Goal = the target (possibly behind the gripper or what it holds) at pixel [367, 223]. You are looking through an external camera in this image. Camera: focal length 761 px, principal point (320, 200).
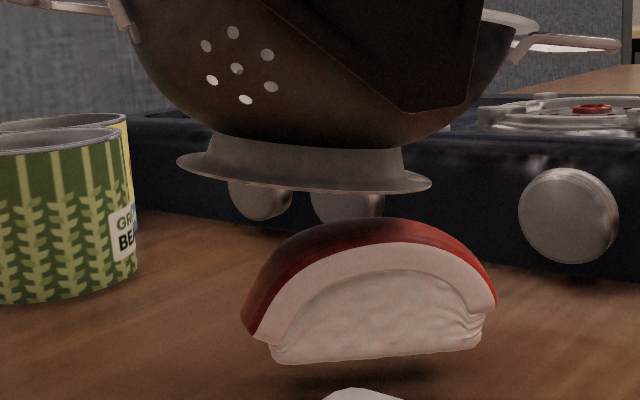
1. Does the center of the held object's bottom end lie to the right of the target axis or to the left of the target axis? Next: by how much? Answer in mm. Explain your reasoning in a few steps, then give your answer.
Lower end at (304, 173), target at (367, 223)
Gap along the axis ≈ 12.1 mm
Pushed straight on, it lands at (307, 221)
Its miss has a component of 59.5 px to the left
Scale that way ≈ 4.19 px/mm
Offset = 59.5 / 4.19 = 14.2 mm
Answer: 14.2 mm left
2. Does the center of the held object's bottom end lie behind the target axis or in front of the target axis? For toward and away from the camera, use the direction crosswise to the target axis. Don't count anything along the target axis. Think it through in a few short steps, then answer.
Lower end at (304, 173), target at (367, 223)
Gap along the axis ≈ 12.1 mm
Pushed straight on, it lands at (307, 221)
Its miss has a component of 5.3 px away from the viewer
Scale that way ≈ 1.04 px/mm
Offset = 5.3 / 1.04 = 5.1 mm
Answer: behind
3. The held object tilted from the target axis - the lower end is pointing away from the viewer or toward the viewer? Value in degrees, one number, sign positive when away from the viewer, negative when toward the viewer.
-3
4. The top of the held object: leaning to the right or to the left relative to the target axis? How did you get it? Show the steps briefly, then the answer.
Lower end at (304, 173)
20 mm back along its center line: (311, 88)
If it were straight, that would be at (298, 88)
The difference has a component of 12.7 px to the right
At about 4.28 px/mm, that's 12.7 / 4.28 = 3.0 mm
Its top leans asin(3.0 / 20) = 9° that way, so its lower end points to the left
Answer: right
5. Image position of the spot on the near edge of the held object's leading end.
(300, 194)
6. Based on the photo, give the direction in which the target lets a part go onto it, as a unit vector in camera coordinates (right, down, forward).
[0.06, 0.97, 0.22]
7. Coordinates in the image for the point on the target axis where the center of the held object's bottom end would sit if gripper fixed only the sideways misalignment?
(365, 173)
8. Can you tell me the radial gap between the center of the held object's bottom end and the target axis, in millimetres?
15.1
